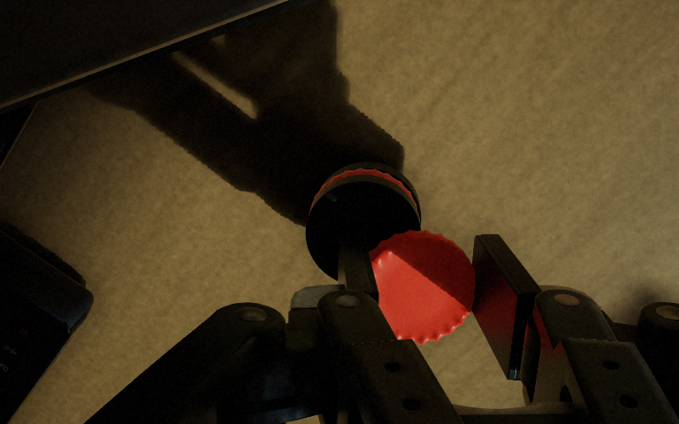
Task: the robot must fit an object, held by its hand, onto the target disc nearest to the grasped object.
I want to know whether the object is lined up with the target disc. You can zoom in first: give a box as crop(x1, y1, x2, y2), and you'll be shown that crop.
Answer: crop(260, 44, 640, 424)
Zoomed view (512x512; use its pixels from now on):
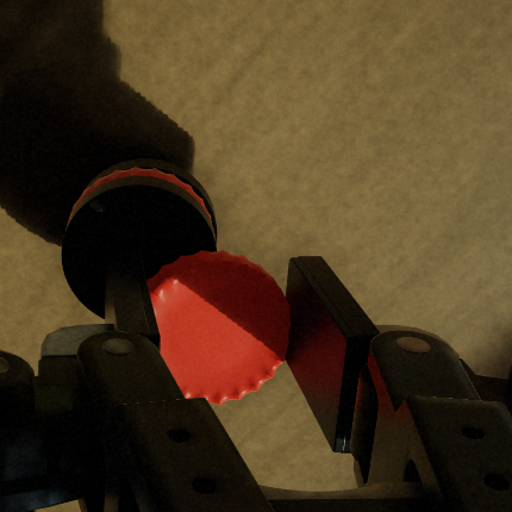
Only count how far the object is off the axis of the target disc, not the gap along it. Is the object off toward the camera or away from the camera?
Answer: away from the camera
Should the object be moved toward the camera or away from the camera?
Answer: toward the camera
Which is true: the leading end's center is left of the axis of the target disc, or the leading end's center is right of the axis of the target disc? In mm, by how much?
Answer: right, 14 mm
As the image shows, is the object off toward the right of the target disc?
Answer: Yes
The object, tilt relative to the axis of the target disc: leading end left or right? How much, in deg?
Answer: left, 7.7°
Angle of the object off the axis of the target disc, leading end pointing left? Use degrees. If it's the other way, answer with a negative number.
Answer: 7.7
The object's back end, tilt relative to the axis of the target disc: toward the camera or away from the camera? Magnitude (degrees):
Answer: toward, 2.4°
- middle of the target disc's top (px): [138, 259]
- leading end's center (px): [208, 321]
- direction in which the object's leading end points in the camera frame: [-0.05, -0.34, 0.94]
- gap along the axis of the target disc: 4 mm
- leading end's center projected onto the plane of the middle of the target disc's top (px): [207, 311]
